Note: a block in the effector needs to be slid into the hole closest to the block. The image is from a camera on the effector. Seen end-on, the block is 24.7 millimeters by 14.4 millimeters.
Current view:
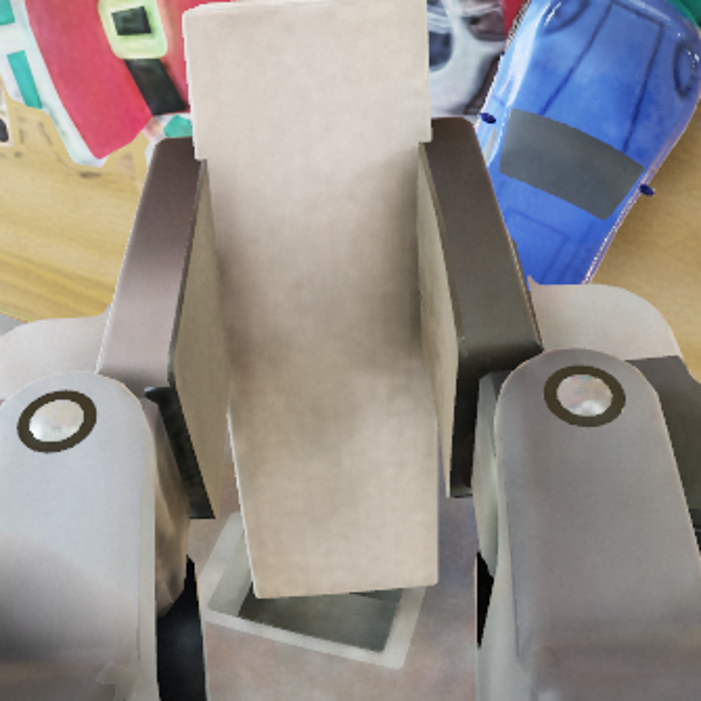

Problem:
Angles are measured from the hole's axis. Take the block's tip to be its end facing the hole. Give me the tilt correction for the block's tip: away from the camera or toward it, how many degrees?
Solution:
Away from the camera, 15°
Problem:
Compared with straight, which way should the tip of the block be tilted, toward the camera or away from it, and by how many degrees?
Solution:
Away from the camera, 15°
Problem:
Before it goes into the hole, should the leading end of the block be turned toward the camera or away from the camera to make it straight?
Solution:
away
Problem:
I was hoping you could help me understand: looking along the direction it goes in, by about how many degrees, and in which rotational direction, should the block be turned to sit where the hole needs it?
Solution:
21° clockwise
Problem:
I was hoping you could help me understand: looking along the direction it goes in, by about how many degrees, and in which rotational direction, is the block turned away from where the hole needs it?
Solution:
21° counterclockwise
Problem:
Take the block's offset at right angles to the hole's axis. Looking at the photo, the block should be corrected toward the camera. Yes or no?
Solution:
No
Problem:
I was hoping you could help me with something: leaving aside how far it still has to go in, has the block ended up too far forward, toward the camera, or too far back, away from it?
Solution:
forward
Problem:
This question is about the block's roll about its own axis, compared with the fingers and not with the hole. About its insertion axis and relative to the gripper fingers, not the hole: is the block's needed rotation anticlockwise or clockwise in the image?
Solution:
clockwise
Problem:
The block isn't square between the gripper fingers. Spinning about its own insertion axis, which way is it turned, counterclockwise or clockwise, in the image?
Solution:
counterclockwise
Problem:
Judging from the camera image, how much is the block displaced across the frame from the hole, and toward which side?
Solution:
5 mm toward the right
